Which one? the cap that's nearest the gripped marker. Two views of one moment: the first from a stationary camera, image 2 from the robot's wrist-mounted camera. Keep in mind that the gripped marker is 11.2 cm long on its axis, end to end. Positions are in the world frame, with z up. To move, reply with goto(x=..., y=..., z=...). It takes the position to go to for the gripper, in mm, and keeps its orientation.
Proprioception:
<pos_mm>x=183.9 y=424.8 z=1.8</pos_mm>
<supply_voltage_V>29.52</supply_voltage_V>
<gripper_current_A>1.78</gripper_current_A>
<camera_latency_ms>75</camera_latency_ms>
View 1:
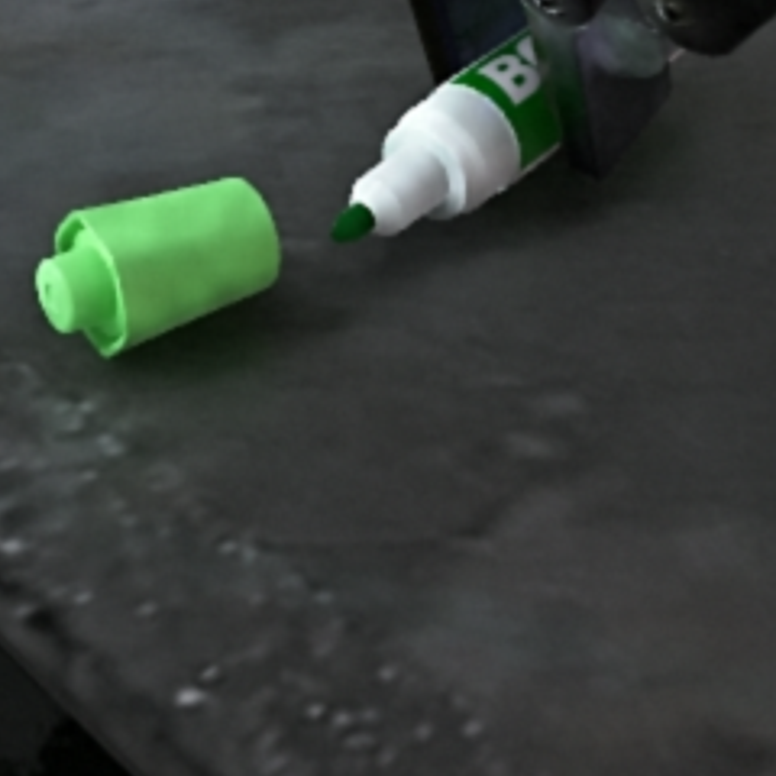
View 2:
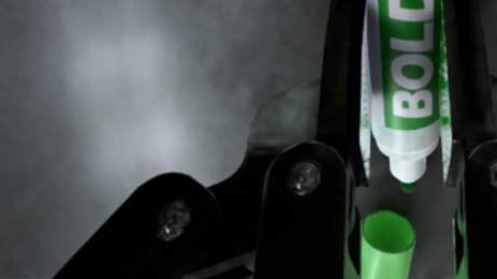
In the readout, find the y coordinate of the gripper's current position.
424.8

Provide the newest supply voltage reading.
29.52 V

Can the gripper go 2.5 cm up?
goto(x=183.9, y=424.8, z=26.8)
